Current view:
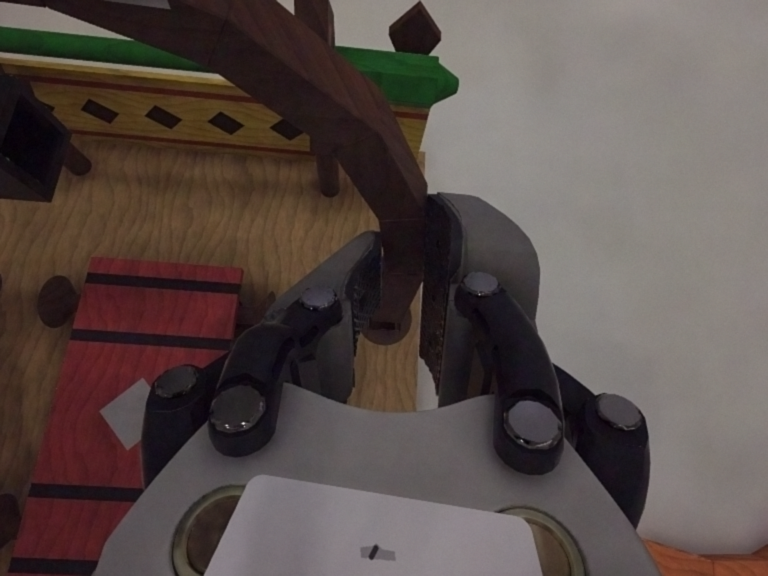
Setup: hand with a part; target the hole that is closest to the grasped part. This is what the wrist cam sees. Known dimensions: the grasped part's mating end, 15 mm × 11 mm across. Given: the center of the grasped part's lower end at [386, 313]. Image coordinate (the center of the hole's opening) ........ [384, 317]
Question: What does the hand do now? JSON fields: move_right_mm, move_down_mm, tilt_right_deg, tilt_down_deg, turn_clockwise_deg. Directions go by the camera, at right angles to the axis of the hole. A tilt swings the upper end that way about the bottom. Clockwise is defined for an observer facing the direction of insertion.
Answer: {"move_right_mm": -0.6, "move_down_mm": 1.4, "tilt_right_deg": -1, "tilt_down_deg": 4, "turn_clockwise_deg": 0}
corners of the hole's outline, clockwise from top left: [369, 305], [400, 307], [399, 330], [367, 328]
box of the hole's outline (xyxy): [367, 305, 400, 330]
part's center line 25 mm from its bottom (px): [392, 297]
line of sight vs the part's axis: 18 degrees
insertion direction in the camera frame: [-0.07, 0.28, 0.96]
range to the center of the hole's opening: 21.7 cm
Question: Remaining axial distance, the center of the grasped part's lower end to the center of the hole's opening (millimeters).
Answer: Can't tell exactly when looking along the axis: probably 0 to 13 mm. A look from the side would settle it.
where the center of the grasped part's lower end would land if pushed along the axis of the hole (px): [385, 315]
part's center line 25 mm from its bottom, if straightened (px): [390, 301]
